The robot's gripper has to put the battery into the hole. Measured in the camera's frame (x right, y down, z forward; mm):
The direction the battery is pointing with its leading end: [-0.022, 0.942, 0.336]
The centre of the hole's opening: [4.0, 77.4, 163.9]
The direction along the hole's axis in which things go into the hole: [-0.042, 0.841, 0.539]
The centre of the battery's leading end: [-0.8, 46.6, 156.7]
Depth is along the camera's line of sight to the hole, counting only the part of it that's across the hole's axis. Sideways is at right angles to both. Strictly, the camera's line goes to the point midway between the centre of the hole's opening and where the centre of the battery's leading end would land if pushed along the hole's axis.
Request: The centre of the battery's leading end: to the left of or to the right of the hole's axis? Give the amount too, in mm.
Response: Left, 6.8 mm
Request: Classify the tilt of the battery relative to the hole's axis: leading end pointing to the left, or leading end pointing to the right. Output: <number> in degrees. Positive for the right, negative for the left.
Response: 2
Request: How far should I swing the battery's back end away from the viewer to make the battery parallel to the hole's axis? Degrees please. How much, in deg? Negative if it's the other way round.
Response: -13
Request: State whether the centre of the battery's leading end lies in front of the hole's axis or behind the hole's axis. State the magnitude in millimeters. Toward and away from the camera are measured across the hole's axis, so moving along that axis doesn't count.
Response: Behind, 10.1 mm
